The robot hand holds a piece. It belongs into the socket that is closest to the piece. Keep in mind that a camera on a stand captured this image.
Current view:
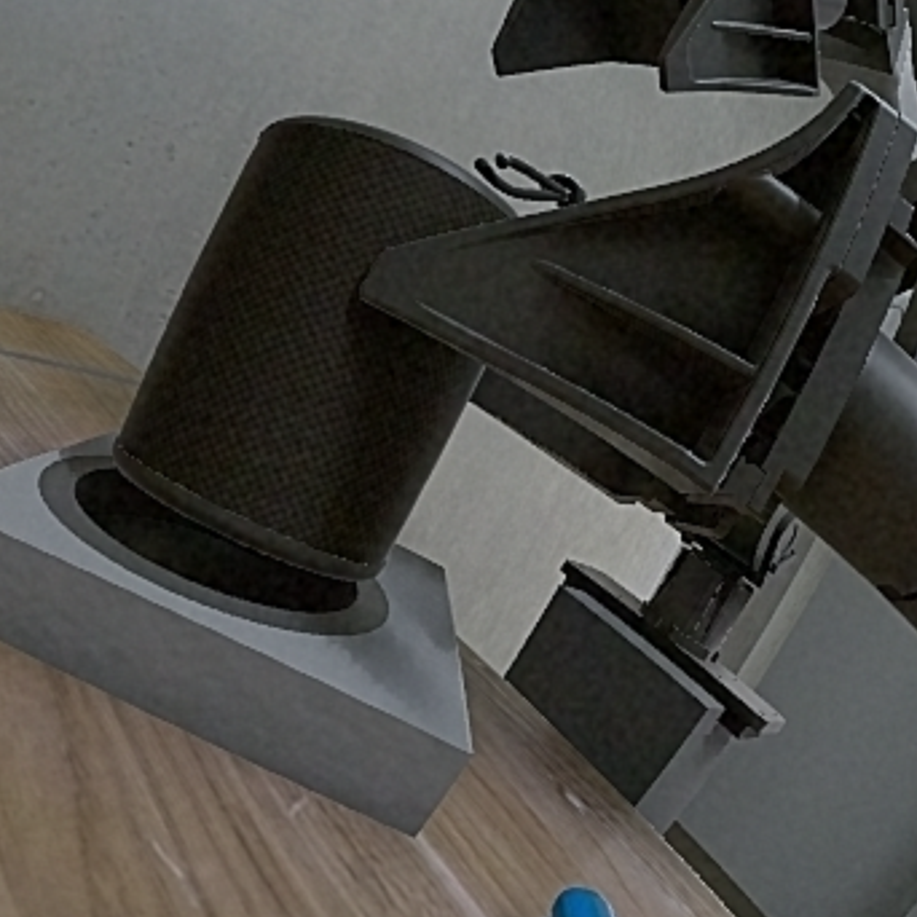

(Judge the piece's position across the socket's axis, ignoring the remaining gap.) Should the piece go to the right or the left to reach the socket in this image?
The left
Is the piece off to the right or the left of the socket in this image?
The right
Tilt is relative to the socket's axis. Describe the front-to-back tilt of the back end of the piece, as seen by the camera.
Leaning away from the camera
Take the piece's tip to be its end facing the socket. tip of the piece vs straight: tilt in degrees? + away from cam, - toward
-6°
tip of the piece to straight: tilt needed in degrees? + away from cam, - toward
+6°
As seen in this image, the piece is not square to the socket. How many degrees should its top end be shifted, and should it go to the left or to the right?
2 degrees, to the left
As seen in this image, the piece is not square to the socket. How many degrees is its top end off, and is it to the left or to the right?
2 degrees, to the right
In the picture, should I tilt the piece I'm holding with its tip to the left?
No
